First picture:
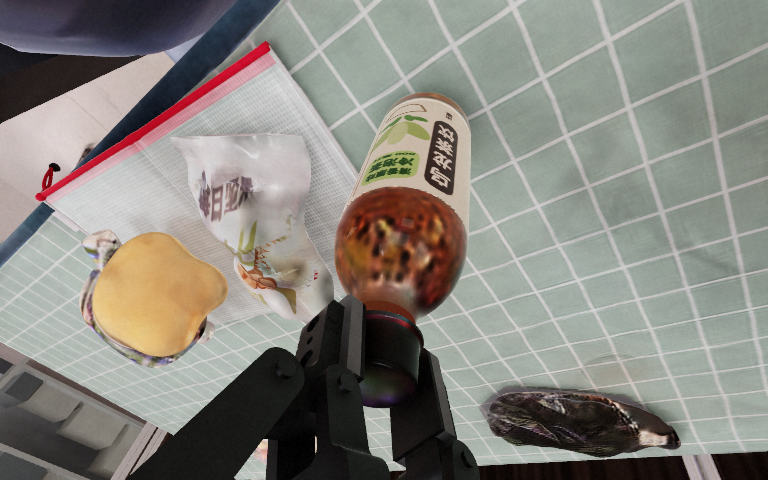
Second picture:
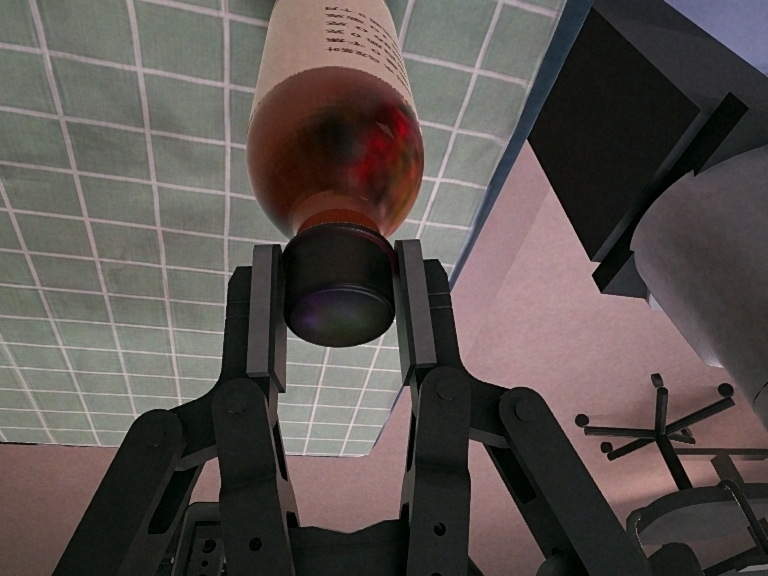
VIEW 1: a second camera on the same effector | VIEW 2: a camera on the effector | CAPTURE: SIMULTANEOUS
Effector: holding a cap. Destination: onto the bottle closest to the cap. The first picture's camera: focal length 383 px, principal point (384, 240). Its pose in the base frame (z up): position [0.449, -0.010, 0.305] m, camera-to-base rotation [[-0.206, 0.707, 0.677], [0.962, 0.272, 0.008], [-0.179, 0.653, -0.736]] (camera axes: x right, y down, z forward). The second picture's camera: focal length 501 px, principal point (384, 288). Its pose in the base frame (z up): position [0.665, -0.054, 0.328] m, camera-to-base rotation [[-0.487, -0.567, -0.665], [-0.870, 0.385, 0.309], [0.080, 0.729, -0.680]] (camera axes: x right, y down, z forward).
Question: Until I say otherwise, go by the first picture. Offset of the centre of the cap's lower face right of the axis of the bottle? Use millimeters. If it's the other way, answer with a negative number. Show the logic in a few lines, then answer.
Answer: Leading end at (380, 338), bottle at (383, 321)
Gap along the axis ≈ 8.2 mm
Pushed straight on, it lands at (384, 321)
Its miss has a component of 0.9 px right
Scale that way ≈ 2.47 px/mm
Offset = 0.9 / 2.47 = 0.4 mm
Answer: +0.4
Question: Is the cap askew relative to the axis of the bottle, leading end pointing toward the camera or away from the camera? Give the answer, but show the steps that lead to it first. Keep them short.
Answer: If it were straight, the cap would be seen about 57° from end-on
It's seen about 54° from end-on
Its rear end leans 57 - 54 = 3° toward the camera, so its leading end points away from the camera
Answer: Away
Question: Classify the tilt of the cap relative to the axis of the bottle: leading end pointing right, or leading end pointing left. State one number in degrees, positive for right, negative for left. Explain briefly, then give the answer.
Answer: Leading end at (380, 338)
20 mm back along its center line: (373, 385)
If it were straight, that would be at (370, 386)
The difference has a component of 3.3 px right
At about 2.87 px/mm, that's 3.3 / 2.87 = 1.1 mm
Its rear end leans asin(1.1 / 20) = 3° that way, so its leading end points left
Answer: -3
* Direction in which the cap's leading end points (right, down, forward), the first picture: [0.12, -0.62, 0.77]
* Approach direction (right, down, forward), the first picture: [0.18, -0.65, 0.74]
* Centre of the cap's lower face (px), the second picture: (339, 262)
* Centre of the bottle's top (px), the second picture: (339, 242)
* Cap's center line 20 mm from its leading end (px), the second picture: (340, 317)
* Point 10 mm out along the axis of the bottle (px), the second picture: (339, 265)
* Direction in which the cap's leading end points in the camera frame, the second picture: [-0.06, -0.78, 0.62]
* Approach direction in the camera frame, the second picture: [-0.08, -0.73, 0.68]
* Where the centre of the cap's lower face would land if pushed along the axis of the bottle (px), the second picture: (338, 244)
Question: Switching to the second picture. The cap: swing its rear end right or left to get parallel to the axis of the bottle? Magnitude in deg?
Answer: Right, 1°
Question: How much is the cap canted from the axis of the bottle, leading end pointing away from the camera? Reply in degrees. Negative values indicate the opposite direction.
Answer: -4
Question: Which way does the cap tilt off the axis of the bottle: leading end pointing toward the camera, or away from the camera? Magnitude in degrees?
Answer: Toward, 4°
